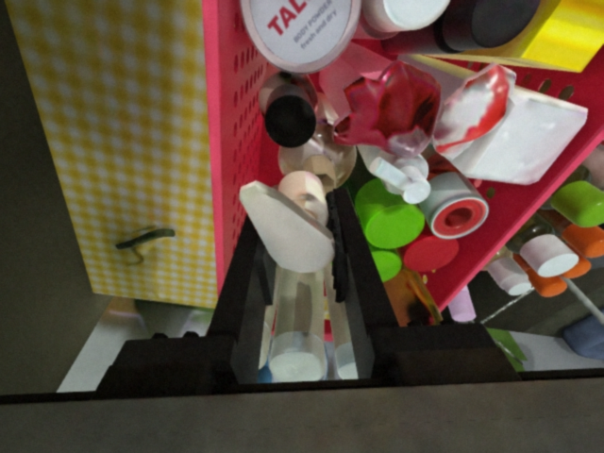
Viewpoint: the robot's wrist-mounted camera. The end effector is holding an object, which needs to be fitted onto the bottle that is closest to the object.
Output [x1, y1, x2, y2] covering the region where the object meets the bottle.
[230, 110, 430, 310]
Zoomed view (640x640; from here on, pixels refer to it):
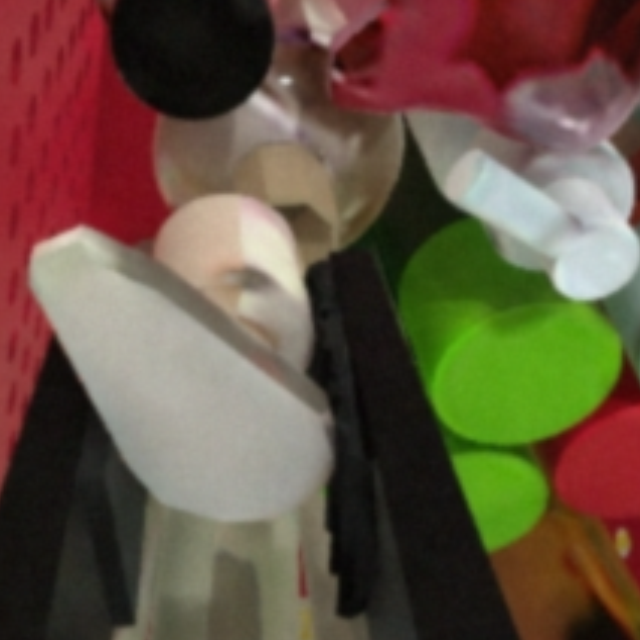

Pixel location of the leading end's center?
(224, 258)

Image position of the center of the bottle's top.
(288, 241)

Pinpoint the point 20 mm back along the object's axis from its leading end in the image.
(230, 333)

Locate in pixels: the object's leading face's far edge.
(233, 315)

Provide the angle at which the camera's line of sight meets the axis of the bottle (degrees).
32.3

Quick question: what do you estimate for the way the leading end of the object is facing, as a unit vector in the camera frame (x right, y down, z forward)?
[-0.04, -0.66, 0.75]

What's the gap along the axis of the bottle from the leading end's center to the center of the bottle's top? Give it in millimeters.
16.9 mm

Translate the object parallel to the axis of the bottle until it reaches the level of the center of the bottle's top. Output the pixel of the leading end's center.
(221, 206)

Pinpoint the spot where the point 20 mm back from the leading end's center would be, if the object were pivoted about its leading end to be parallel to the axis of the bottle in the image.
(229, 332)

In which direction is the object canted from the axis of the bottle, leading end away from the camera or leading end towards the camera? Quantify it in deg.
0.5 deg towards

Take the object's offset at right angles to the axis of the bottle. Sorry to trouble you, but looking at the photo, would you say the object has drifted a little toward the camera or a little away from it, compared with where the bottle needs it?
toward

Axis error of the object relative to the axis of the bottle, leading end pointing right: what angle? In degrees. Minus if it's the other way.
-0.3
